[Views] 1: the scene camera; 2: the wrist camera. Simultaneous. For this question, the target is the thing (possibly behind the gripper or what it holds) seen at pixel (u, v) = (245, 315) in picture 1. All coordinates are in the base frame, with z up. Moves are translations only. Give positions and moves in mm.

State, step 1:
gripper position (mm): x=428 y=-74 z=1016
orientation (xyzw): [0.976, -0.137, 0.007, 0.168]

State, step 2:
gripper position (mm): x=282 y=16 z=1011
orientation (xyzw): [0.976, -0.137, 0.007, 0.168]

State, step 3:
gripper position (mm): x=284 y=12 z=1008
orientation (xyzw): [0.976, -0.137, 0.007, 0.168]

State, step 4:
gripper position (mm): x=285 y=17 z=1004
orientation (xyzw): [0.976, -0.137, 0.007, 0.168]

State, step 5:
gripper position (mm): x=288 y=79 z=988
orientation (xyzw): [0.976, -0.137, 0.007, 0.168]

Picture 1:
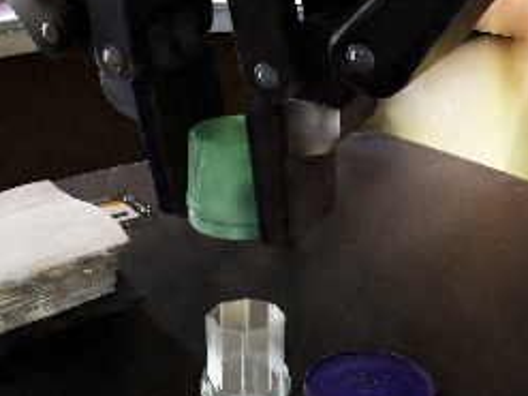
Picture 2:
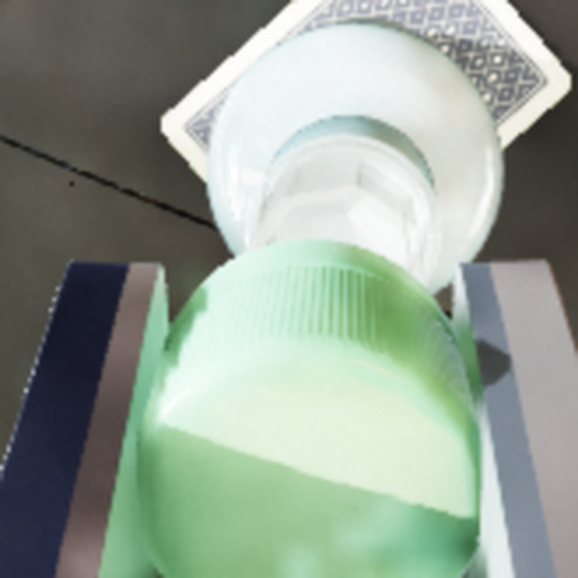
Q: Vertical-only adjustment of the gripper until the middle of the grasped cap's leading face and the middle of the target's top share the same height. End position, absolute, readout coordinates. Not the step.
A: x=288 y=79 z=961
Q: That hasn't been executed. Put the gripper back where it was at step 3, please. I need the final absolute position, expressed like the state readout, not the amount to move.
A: x=284 y=12 z=1008
